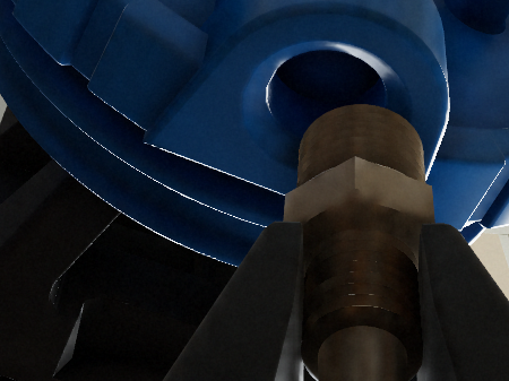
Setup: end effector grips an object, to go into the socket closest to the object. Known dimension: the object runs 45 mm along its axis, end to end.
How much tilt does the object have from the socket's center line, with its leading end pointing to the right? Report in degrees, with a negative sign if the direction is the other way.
-1

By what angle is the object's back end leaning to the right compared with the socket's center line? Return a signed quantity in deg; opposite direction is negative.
1

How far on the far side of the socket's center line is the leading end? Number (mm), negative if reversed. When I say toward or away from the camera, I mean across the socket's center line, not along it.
0

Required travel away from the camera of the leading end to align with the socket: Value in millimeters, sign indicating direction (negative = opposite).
0

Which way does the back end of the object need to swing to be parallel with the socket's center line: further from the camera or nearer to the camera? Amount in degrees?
further, 3°

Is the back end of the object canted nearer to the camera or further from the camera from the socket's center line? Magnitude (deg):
nearer, 3°

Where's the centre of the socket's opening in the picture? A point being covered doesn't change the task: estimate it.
x=325, y=109

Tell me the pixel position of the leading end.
x=361, y=151

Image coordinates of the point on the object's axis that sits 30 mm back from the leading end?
x=362, y=365

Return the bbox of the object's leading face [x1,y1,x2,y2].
[299, 100, 422, 200]

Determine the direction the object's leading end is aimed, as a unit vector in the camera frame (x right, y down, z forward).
[0.03, -0.47, 0.88]

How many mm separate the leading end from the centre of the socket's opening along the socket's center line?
7 mm

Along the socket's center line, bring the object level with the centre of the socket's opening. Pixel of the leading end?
x=361, y=110

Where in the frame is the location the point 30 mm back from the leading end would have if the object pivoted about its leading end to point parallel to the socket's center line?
x=357, y=376
